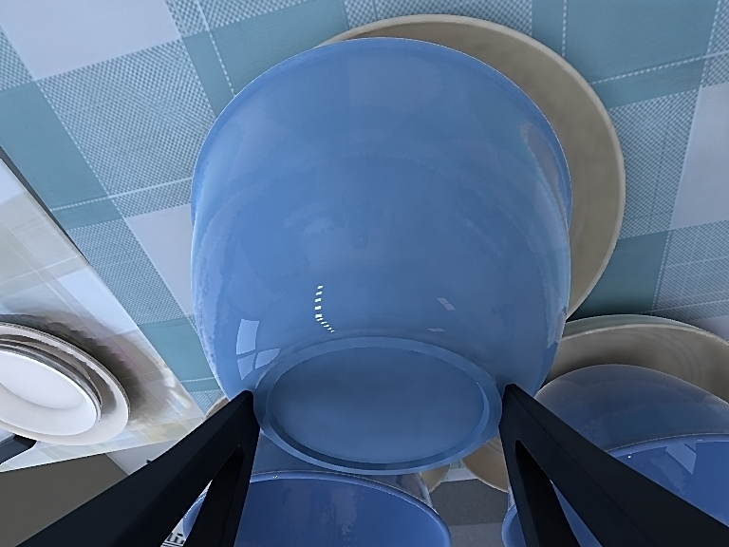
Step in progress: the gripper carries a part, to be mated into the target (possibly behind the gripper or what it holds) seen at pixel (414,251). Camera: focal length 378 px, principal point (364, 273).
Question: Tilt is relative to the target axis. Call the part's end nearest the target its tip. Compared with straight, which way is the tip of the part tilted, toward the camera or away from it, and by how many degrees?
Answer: Toward the camera, 5°

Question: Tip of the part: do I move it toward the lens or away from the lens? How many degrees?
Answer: Away from the lens, 5°

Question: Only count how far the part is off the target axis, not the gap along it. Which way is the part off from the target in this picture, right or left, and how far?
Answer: Left, 17.6 mm

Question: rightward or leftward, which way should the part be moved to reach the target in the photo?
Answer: rightward

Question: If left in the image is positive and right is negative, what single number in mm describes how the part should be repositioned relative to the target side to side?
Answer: -17.6 mm

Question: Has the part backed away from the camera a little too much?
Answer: No

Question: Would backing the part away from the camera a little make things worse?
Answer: No

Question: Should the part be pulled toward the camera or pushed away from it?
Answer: pushed
